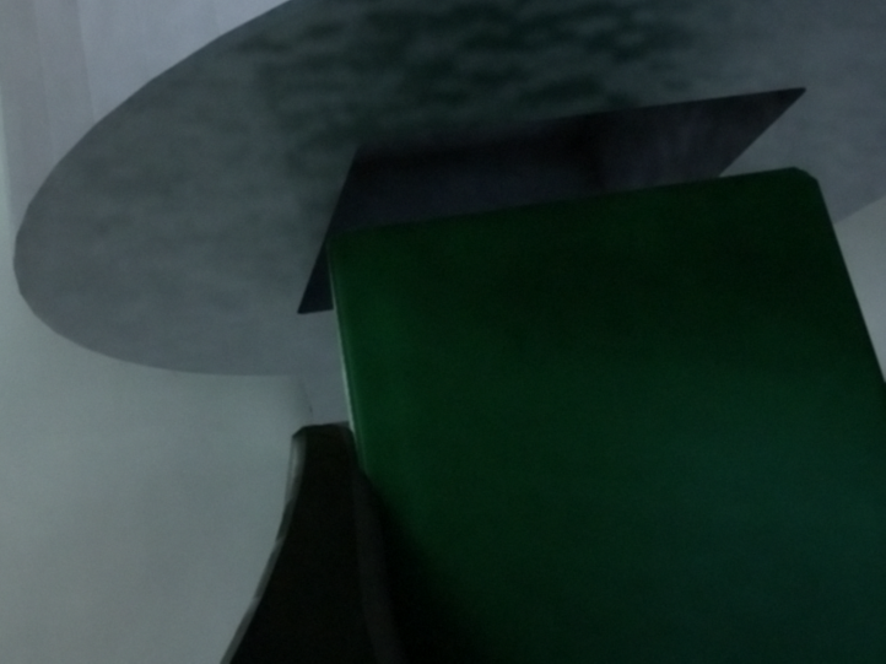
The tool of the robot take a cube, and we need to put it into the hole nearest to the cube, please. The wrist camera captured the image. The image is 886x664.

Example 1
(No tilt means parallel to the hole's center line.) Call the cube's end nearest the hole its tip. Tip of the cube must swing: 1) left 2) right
1

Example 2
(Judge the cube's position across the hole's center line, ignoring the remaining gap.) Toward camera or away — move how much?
4.9 mm away from the camera.
